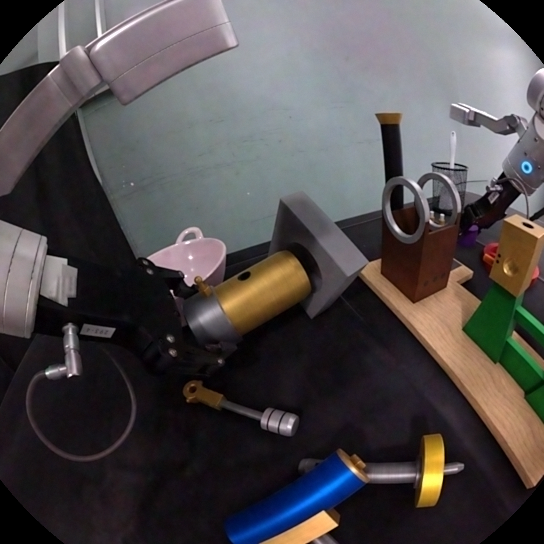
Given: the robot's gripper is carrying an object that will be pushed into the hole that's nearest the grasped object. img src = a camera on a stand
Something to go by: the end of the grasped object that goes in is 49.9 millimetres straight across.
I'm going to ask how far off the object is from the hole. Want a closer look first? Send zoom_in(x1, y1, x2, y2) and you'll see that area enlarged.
zoom_in(150, 190, 340, 380)
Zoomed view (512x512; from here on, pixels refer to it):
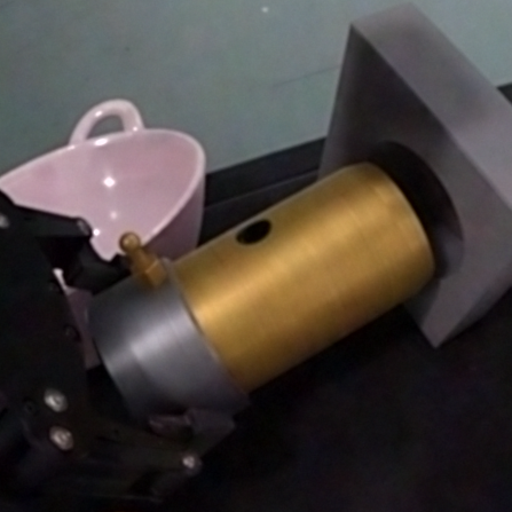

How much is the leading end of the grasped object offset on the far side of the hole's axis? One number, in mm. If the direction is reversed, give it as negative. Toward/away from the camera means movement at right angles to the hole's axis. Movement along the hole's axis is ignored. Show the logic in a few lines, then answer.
Leading end at [396, 220], hole at [412, 211]
Gap along the axis ≈ 5.0 mm
Pushed straight in, it lands at [407, 214]
Its miss has a component of 5.8 px away from the camera
Scale that way ≈ 1.34 px/mm
Offset = 5.8 / 1.34 = 4.3 mm
Answer: 4.3

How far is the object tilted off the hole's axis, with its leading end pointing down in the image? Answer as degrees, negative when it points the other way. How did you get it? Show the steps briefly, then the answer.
Leading end at [396, 220]
50 mm back along its center line: [271, 292]
If it were straight, that would be at [274, 288]
The difference has a component of 2.8 px down in the image
At about 3.04 px/mm, that's 2.8 / 3.04 = 0.9 mm
Its back end leans asin(0.9 / 50) = 1° that way, so its leading end points up in the image
Answer: -1

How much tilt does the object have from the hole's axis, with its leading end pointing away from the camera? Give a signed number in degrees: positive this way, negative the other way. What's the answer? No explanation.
-11

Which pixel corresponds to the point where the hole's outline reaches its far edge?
[383, 227]

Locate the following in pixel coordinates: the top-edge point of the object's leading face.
[362, 163]

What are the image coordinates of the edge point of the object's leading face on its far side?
[381, 228]

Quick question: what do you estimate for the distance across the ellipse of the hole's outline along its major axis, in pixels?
153

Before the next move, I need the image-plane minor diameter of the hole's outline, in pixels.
73

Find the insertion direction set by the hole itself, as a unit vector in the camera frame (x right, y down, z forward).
[0.82, -0.43, 0.36]

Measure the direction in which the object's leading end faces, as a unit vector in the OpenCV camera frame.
[0.86, -0.48, 0.18]

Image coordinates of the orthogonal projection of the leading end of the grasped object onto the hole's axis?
[401, 217]
